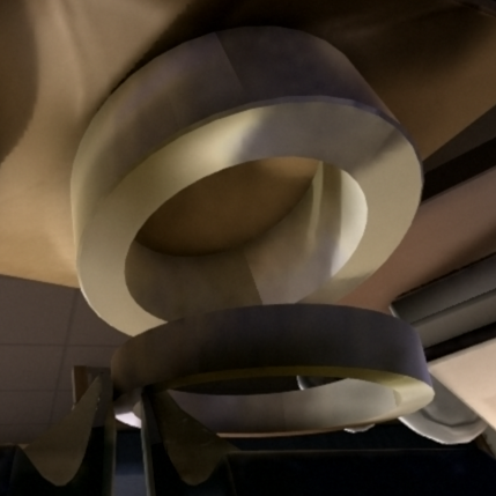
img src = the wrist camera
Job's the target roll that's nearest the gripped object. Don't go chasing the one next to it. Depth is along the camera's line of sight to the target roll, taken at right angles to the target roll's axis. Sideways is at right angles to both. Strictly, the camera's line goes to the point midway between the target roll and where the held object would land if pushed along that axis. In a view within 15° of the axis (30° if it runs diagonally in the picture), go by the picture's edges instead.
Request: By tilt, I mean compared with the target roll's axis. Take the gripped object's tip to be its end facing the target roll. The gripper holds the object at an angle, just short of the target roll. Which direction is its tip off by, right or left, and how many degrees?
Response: Right, 11 degrees
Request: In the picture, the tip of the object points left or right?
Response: right
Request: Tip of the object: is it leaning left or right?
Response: Right.
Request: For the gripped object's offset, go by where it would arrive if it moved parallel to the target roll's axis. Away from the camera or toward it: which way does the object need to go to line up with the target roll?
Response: toward
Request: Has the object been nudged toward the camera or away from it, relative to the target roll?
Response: Away from it
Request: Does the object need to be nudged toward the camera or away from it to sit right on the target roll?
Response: Toward it
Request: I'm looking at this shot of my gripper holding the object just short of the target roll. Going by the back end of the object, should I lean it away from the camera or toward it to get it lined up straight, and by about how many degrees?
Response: Toward the camera, 7°
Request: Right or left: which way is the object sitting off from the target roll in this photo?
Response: left
